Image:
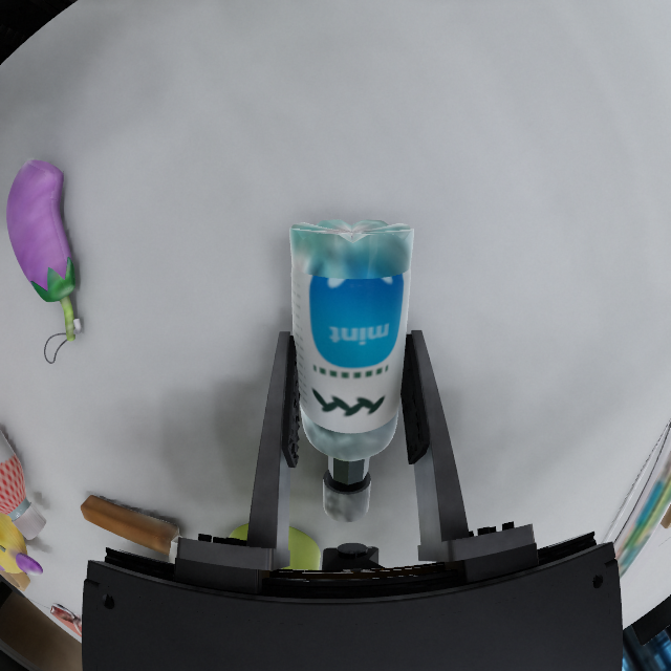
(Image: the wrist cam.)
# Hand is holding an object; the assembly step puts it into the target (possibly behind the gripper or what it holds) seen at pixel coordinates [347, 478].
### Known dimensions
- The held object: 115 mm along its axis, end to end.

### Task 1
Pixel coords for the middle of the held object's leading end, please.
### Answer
(348, 469)
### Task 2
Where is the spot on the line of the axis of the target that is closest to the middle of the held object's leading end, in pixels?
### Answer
(347, 467)
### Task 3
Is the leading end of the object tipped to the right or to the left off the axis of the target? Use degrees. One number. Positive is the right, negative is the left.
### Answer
0.4
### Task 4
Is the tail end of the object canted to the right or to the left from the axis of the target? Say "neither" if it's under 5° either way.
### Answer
neither
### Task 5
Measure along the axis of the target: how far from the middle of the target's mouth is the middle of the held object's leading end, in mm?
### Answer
7 mm
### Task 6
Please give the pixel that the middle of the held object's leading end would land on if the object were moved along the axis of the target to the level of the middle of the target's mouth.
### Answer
(347, 480)
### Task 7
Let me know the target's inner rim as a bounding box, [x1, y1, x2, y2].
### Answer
[327, 465, 367, 492]
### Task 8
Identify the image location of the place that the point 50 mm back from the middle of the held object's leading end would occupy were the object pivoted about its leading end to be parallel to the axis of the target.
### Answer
(351, 379)
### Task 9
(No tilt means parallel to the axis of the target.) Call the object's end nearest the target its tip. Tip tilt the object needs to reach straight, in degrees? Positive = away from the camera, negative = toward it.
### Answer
-8.8°
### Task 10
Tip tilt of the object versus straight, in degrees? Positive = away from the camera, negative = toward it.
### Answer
+8.8°
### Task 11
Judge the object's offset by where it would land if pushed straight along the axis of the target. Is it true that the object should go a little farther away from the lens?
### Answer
Yes
